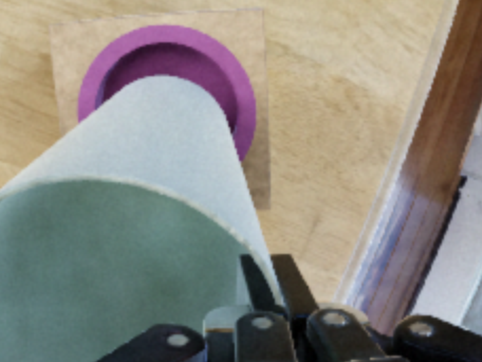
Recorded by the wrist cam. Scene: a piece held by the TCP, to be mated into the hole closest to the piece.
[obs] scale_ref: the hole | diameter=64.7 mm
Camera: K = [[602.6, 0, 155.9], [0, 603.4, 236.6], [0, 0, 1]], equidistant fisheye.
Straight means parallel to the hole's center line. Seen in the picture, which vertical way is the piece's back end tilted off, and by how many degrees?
Down, 9°

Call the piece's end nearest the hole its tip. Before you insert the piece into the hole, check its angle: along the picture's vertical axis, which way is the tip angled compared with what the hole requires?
Up

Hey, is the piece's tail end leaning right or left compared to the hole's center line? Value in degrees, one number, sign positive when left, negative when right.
+1

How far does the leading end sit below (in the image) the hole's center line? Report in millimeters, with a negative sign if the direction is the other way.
+7.6
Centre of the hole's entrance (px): [165, 114]
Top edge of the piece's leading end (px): [163, 74]
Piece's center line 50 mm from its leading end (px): [148, 189]
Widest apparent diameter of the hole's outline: 145 px
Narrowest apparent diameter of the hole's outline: 140 px
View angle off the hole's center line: 12 degrees
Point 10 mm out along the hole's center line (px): [163, 119]
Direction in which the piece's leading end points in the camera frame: [0.13, -0.53, 0.84]
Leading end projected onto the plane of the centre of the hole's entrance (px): [167, 131]
